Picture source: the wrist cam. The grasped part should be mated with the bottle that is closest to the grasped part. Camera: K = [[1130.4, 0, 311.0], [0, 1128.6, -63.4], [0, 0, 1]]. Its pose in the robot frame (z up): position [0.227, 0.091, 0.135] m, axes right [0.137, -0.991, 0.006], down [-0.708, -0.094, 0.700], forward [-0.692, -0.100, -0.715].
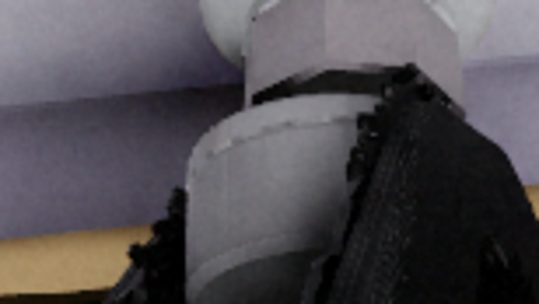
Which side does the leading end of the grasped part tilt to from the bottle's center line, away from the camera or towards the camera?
Towards
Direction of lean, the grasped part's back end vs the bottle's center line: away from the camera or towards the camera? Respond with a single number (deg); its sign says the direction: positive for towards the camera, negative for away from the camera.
-6
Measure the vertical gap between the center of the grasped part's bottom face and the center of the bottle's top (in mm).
3.2 mm
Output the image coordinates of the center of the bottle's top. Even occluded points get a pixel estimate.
(353, 130)
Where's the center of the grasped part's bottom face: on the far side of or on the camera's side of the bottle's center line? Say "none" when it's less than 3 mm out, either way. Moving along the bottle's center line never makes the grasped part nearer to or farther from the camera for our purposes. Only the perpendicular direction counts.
none
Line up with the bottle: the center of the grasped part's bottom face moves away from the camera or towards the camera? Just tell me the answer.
Towards
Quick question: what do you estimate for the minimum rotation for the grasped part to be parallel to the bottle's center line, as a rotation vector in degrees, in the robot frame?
[-2, 6, 0]
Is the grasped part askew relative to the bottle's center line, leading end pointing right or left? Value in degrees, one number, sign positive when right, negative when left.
-1
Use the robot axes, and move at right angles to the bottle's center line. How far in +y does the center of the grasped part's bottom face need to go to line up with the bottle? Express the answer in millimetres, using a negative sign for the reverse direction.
-2.3
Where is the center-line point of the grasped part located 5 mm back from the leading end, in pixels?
(331, 209)
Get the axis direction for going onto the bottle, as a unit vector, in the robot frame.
[0.00, 0.00, -1.00]
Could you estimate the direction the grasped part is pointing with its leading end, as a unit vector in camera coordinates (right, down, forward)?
[-0.02, -0.77, 0.64]
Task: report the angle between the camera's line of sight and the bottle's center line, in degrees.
54°
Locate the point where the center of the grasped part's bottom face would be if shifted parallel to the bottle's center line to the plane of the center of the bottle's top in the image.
(329, 141)
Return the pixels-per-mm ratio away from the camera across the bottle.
5.5
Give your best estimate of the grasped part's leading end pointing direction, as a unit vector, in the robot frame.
[0.10, 0.03, -0.99]
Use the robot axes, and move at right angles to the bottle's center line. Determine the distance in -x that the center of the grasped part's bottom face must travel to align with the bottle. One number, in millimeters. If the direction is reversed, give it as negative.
-2.2
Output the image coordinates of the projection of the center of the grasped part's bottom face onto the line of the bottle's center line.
(354, 156)
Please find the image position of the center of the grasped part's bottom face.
(329, 166)
